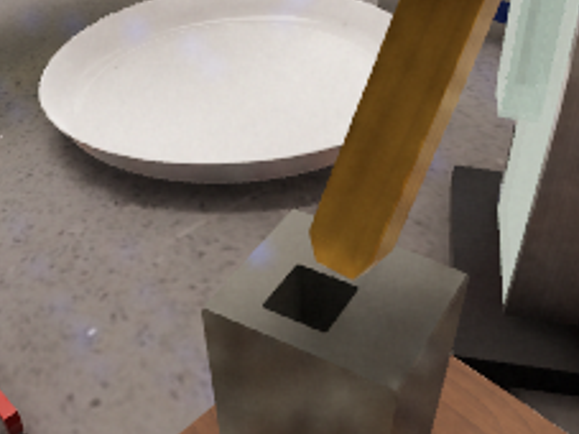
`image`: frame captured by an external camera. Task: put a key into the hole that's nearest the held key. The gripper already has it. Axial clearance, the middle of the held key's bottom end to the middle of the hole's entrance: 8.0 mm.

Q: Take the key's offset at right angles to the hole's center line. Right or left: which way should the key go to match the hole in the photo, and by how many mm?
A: Left, 3.1 mm
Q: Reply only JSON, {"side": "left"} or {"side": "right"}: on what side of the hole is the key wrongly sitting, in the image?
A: {"side": "right"}
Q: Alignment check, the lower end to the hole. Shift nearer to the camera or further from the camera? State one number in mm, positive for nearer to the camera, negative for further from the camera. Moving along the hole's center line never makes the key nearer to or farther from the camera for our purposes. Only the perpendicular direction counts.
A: -3.5
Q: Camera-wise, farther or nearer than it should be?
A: Nearer
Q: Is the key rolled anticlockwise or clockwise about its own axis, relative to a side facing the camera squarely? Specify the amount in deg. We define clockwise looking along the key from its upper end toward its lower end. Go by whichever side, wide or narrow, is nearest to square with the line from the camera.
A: Clockwise, 14 degrees
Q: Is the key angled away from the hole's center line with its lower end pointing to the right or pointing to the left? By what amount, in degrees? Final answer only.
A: Left, 18 degrees
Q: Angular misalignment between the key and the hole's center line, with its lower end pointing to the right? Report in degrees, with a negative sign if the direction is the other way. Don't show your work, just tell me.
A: -18
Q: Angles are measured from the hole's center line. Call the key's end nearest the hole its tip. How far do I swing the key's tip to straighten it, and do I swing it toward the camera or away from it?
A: 21°, away from the camera
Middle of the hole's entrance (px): (311, 296)
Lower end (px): (341, 267)
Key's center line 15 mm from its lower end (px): (397, 130)
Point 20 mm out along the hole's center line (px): (313, 146)
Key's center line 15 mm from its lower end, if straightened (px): (347, 142)
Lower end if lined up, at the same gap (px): (311, 243)
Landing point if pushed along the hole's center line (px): (338, 321)
